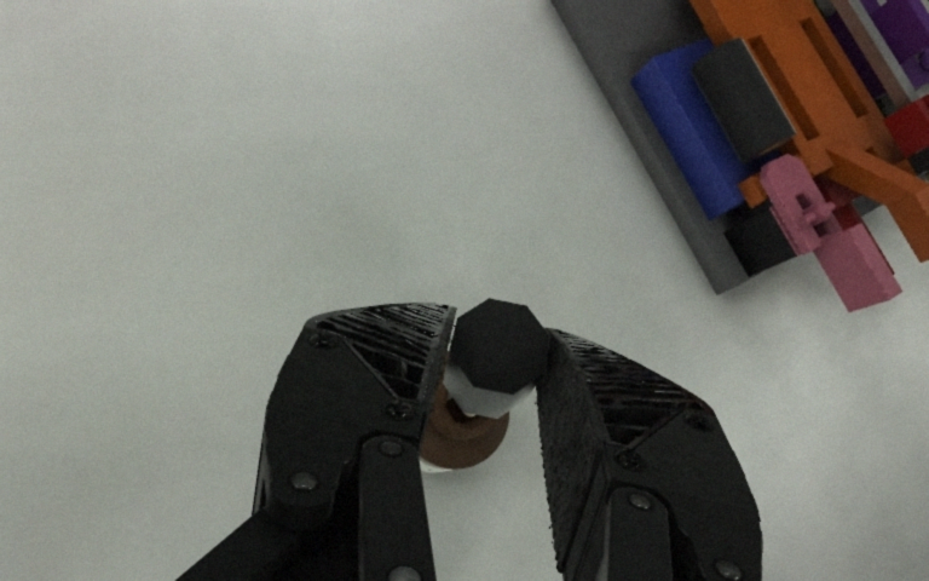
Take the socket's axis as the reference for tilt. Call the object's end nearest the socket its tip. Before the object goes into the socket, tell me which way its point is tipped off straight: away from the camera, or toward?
Away
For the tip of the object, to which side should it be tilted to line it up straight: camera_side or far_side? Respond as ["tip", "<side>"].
["tip", "camera_side"]
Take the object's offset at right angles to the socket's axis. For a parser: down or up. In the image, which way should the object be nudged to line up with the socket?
up
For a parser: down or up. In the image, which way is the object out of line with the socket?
down
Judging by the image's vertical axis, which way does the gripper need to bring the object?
Up
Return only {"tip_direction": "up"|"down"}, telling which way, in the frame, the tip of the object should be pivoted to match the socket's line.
{"tip_direction": "up"}
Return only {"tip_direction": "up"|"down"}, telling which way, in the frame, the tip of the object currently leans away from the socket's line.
{"tip_direction": "down"}
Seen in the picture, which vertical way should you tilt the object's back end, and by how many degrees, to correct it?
Down, 10°
